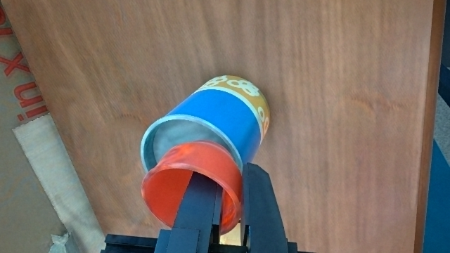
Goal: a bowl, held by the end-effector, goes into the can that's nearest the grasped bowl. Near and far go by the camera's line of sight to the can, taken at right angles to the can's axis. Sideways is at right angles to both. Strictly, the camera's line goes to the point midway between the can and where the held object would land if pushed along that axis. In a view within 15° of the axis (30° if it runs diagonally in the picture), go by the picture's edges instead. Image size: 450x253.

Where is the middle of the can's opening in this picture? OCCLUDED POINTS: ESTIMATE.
[188, 167]
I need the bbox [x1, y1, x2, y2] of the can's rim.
[143, 119, 238, 208]
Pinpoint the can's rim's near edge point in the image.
[214, 132]
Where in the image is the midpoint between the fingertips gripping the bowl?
[234, 175]
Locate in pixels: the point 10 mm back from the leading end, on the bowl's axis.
[203, 172]
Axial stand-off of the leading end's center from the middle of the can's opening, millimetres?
3 mm
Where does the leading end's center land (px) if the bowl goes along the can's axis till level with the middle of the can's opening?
[210, 156]
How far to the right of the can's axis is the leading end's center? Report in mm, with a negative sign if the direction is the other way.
6
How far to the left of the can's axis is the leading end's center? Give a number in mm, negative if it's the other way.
-6
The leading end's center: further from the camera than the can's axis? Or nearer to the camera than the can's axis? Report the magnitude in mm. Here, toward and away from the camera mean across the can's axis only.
nearer, 16 mm
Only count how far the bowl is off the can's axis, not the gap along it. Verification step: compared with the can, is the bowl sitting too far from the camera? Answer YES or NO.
NO
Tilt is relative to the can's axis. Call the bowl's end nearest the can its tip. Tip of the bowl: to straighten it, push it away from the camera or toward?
Away
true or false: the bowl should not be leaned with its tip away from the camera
false
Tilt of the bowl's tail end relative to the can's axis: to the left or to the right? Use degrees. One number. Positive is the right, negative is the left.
8.4
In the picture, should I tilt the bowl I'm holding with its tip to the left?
No
